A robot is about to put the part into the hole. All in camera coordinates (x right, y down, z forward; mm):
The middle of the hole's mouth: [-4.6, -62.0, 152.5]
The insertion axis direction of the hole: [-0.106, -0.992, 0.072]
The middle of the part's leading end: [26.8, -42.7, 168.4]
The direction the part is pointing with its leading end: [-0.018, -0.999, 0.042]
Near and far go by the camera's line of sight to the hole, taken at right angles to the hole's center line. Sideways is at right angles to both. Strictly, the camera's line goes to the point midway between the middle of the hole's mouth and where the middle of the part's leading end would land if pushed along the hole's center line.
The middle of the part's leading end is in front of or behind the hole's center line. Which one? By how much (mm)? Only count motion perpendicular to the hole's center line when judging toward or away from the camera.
behind, 20.5 mm
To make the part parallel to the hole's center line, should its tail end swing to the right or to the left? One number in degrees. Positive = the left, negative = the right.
-5
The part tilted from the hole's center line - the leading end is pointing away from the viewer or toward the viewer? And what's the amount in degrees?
toward, 1°
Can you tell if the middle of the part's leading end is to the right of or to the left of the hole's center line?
right
